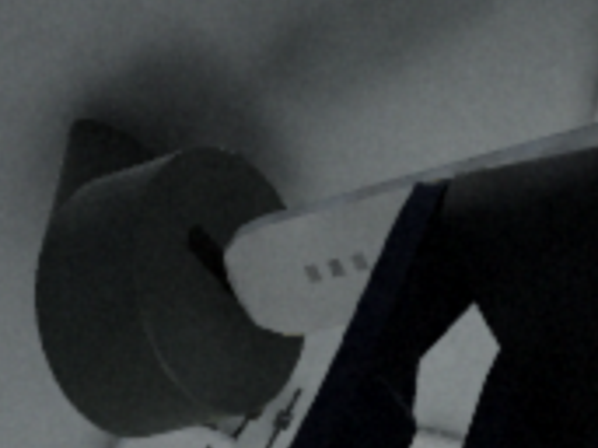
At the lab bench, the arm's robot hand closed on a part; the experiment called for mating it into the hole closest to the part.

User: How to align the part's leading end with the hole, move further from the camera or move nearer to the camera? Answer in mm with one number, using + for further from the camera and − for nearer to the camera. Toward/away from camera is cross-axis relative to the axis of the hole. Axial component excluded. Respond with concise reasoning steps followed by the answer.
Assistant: Leading end at [235, 287], hole at [229, 275]
Gap along the axis ≈ 4.6 mm
Pushed straight in, it lands at [213, 293]
Its miss has a component of 19.2 px nearer to the camera
Scale that way ≈ 3.94 px/mm
Offset = 19.2 / 3.94 = 4.9 mm
Final answer: 4.9

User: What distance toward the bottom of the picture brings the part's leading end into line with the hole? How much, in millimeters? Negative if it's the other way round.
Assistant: -2.2

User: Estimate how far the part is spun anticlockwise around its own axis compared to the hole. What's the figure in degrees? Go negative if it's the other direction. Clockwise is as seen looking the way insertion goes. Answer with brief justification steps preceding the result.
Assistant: Across its leading end, its midline runs from [219, 255] to [250, 319]
Matched to the hole, that would run from [214, 264] to [255, 310]
So it's rolled about 20° clockwise
Final answer: -20

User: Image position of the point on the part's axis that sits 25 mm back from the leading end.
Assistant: [361, 257]

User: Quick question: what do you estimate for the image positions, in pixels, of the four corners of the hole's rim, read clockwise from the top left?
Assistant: [194, 219], [271, 304], [263, 329], [184, 243]

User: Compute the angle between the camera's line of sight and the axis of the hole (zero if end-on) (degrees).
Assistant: 51 deg

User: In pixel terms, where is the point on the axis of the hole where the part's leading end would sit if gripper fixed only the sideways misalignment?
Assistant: [250, 269]

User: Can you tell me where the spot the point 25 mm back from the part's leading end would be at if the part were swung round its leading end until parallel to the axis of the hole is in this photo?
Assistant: [360, 253]
